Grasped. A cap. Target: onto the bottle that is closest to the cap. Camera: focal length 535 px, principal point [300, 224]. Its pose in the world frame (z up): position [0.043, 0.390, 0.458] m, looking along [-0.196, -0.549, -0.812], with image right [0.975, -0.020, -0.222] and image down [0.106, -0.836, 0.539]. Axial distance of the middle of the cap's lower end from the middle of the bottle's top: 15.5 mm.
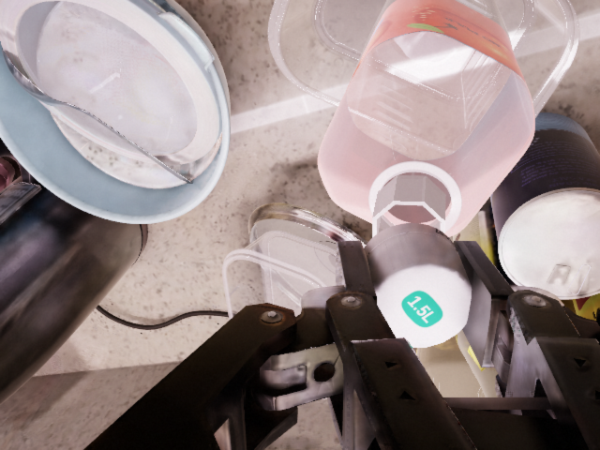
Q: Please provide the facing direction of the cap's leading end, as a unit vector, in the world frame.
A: [-0.23, -0.09, -0.97]

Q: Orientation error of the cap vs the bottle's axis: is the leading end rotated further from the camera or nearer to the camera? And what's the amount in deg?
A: Further, 5°

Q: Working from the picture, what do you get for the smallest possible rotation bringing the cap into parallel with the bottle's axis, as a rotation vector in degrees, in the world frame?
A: [5, -13, 0]

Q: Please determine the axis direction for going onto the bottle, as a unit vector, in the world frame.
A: [0.00, 0.00, -1.00]

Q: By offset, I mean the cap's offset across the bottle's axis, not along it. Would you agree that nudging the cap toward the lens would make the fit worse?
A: No

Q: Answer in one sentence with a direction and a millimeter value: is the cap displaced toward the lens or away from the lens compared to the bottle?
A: It is displaced 2.5 mm away from the lens.

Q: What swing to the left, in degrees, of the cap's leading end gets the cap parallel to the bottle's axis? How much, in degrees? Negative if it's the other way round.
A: -13

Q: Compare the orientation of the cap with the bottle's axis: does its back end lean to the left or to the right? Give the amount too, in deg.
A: Right, 13°
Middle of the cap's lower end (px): [407, 265]
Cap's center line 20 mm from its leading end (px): [420, 304]
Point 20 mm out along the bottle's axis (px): [404, 267]
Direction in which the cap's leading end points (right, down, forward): [0.00, -0.47, 0.88]
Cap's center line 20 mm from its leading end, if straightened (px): [403, 308]
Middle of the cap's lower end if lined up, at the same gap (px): [405, 259]
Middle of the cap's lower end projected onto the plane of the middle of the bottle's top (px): [410, 238]
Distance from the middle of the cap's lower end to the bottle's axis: 2.7 mm
